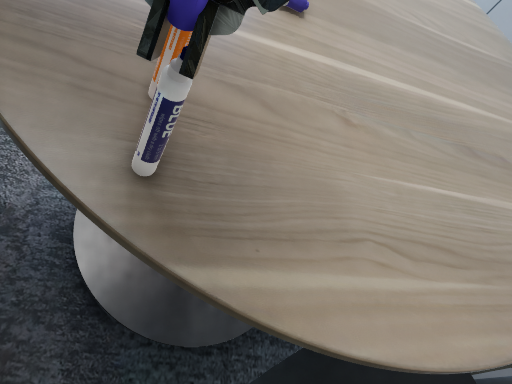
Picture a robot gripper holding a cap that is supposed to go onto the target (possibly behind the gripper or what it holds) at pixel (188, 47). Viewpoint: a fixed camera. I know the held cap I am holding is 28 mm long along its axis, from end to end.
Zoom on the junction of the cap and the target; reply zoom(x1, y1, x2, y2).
zoom(120, 0, 220, 100)
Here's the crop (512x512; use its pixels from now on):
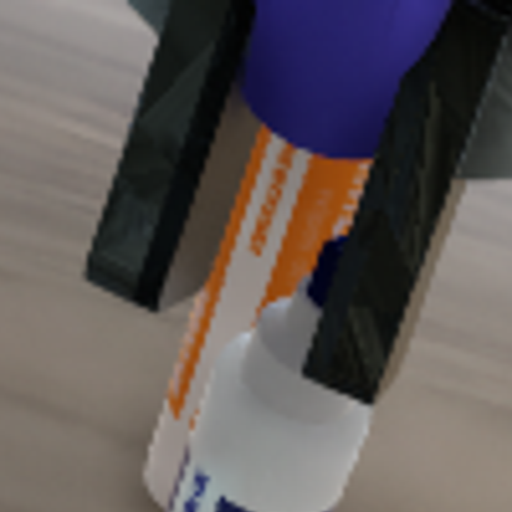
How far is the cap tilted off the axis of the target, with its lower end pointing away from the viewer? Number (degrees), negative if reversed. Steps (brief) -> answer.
If it were straight, the cap would be seen about 56° from end-on
It's seen about 56° from end-on
Its tail end leans 56 - 56 = 0°
Final answer: 0
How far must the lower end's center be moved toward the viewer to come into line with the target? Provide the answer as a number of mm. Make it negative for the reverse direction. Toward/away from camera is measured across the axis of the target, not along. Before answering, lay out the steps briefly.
Lower end at (322, 107), target at (349, 243)
Gap along the axis ≈ 11.1 mm
Pushed straight on, it lands at (291, 198)
Its miss has a component of 17.7 px away from the viewer
Scale that way ≈ 6.23 px/mm
Offset = 17.7 / 6.23 = 2.8 mm
Final answer: 2.8
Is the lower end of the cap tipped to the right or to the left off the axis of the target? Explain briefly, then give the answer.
Lower end at (322, 107)
10 mm back along its center line: (346, 14)
If it were straight, that would be at (353, 18)
The difference has a component of 7.8 px to the left
At about 11.44 px/mm, that's 7.8 / 11.44 = 0.7 mm
Its tail end leans asin(0.7 / 10) = 4° that way, so its lower end points to the right
Final answer: right
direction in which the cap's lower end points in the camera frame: [-0.36, 0.53, 0.77]
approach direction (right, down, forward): [-0.42, 0.50, 0.76]
